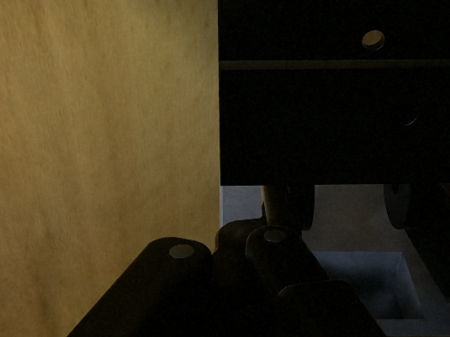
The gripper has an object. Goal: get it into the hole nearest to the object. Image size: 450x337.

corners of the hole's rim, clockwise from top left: [279, 251], [402, 251], [425, 319], [287, 319]
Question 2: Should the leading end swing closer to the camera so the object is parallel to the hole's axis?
yes
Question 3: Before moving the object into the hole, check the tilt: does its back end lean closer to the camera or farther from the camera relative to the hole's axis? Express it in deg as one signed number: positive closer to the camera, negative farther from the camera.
4
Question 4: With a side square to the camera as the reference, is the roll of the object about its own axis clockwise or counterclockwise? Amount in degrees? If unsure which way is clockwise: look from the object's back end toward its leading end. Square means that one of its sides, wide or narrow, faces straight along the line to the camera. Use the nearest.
17° counterclockwise
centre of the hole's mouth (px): [348, 283]
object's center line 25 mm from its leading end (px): [358, 145]
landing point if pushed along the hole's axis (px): [337, 261]
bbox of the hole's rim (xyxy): [279, 251, 425, 319]
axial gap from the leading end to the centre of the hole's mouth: 17.9 mm
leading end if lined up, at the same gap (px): [357, 237]
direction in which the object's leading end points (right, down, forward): [0.00, 0.76, 0.65]
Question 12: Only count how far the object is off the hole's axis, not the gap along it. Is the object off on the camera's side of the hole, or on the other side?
the other side
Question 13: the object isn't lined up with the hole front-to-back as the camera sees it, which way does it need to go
forward, toward the camera
